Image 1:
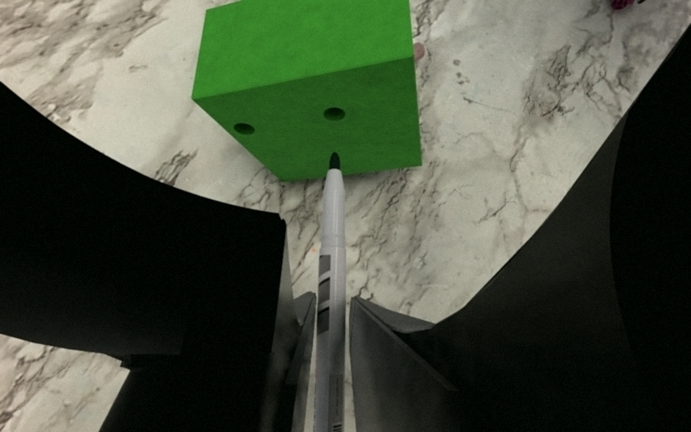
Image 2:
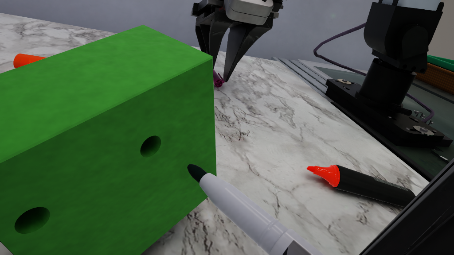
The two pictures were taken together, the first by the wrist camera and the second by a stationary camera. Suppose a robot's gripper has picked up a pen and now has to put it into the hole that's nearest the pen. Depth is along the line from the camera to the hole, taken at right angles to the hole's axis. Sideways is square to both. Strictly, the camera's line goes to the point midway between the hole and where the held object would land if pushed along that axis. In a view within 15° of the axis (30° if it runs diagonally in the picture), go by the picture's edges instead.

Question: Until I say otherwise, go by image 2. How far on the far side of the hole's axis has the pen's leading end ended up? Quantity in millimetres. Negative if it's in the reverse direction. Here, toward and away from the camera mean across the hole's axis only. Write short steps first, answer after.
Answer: Image 2: leading end at (188, 165), hole at (150, 146)
Image 1: leading end at (334, 151), hole at (334, 114)
Let g be the gap along the axis, d the offset away from image 2's camera, and s the offset downward in image 2
s ≈ -3.0 mm
In image 2 it looks 14.1 mm out along the axis: 0.76 g + 0.65 d + 0.01 s = 14.1
In image 1 it looks 0.3 mm across the axis (right is positive): 0.69 d - 0.72 s = 0.3
Solving: g = 20.9 mm, d = -2.7 mm
So: -2.7
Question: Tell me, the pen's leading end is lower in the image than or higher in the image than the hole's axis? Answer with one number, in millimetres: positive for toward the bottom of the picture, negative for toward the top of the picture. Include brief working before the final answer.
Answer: Leading end at (188, 165), hole at (150, 146)
Gap along the axis ≈ 20.8 mm
Pushed straight in, it lands at (152, 137)
Its miss has a component of 7.9 px toward the top of the picture
Scale that way ≈ 2.61 px/mm
Offset = 7.9 / 2.61 = 3.0 mm
So: -3.0
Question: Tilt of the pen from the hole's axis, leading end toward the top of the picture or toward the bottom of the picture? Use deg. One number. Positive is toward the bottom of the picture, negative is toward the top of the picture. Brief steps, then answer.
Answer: Leading end at (188, 165)
30 mm back along its center line: (252, 220)
If it were straight, that would be at (254, 216)
The difference has a component of 4.0 px toward the bottom of the picture
At about 3.39 px/mm, that's 4.0 / 3.39 = 1.2 mm
Its rear end leans asin(1.2 / 30) = 2° that way, so its leading end points toward the top of the picture
So: -2
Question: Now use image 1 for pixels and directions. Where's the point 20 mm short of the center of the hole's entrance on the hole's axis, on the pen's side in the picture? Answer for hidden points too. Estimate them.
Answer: (334, 154)
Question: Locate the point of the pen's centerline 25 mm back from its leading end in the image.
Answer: (333, 210)
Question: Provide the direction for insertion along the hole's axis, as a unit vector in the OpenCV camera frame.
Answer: [0.00, -0.95, 0.31]
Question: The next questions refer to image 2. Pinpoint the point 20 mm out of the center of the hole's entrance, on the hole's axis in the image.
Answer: (184, 173)
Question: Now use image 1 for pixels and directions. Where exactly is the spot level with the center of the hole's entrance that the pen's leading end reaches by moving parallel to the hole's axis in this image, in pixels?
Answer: (335, 108)
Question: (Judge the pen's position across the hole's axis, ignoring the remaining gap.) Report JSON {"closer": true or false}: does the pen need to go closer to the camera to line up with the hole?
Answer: {"closer": false}
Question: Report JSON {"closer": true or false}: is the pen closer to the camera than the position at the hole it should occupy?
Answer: {"closer": true}
